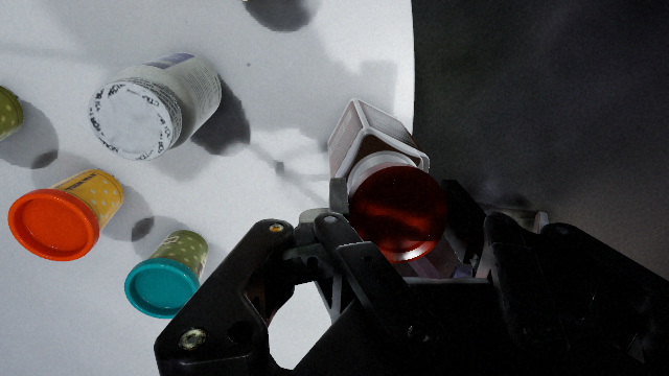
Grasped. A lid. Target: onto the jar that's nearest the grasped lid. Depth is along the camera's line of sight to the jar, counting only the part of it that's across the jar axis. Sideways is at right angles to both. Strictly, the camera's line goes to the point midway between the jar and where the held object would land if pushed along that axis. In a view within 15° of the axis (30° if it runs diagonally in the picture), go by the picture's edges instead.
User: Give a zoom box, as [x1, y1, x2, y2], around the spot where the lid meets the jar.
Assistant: [290, 110, 450, 270]
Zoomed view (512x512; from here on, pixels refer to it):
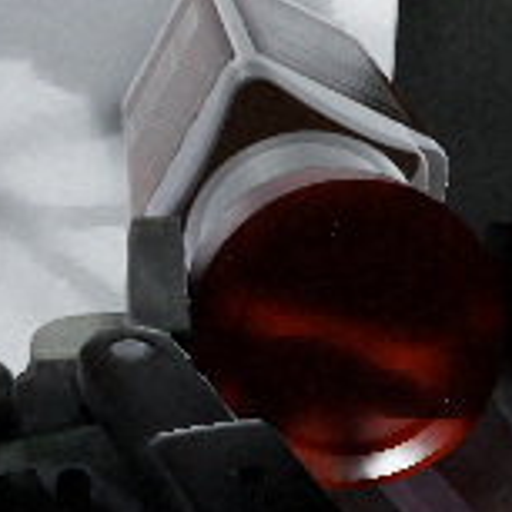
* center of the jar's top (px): (318, 284)
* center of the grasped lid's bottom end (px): (330, 316)
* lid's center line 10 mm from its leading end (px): (344, 333)
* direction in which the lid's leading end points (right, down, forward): [-0.04, -0.18, 0.98]
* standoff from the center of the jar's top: 6 mm
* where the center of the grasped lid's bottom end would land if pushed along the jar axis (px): (322, 296)
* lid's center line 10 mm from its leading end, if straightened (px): (343, 351)
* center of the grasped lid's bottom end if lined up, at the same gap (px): (325, 304)
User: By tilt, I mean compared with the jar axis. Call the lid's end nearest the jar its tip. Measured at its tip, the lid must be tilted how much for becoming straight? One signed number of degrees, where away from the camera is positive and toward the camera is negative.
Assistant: -14°
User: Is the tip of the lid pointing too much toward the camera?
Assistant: No
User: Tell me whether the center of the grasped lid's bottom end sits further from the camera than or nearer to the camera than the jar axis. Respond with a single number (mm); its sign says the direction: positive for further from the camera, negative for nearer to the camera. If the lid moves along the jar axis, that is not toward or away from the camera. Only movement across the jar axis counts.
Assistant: 2
